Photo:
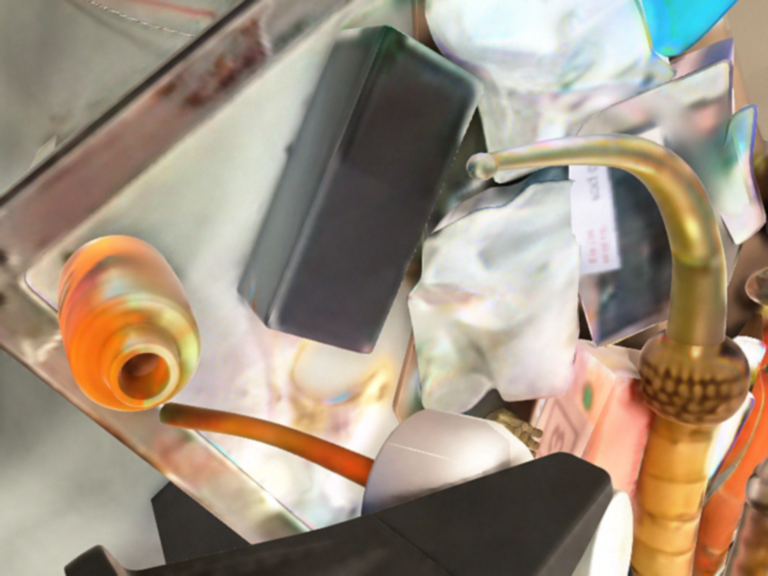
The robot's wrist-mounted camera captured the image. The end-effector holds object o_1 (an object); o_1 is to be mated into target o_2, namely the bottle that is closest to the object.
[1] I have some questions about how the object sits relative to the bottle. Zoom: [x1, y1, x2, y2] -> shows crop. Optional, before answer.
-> [70, 350, 240, 520]
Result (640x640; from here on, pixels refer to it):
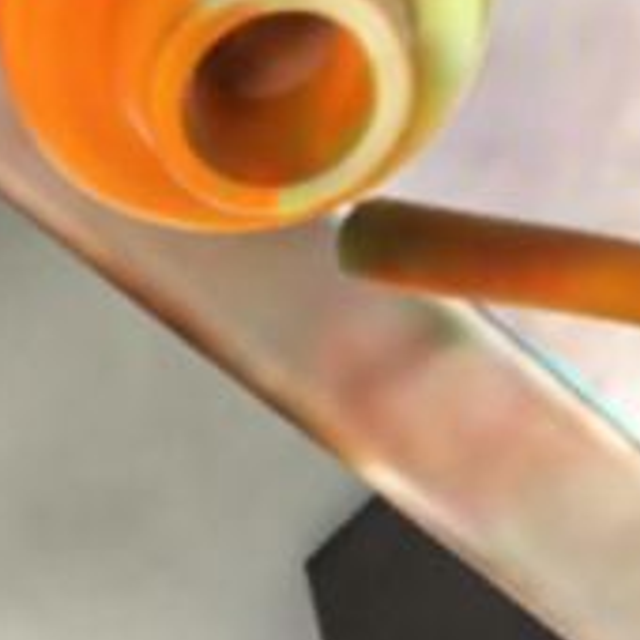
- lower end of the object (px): (369, 238)
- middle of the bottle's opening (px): (282, 97)
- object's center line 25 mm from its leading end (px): (576, 299)
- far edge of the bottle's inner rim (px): (309, 177)
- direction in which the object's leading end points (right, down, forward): [-0.79, -0.06, 0.61]
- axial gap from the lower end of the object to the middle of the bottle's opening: 11.7 mm
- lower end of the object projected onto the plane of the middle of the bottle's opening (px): (347, 176)
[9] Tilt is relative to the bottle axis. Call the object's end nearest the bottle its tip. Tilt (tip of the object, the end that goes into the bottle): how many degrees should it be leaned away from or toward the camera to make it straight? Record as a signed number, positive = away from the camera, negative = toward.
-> -3°
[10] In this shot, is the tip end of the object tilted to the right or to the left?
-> It's tilted to the left.
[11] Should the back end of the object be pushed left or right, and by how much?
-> Left, 28°
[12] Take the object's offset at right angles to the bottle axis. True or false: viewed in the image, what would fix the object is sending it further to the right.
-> False
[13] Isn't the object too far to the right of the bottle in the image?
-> Yes
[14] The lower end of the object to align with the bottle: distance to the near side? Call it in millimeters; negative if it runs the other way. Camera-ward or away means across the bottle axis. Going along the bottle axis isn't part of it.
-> 8.5
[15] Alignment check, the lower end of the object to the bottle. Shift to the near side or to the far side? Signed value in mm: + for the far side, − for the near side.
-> -8.5
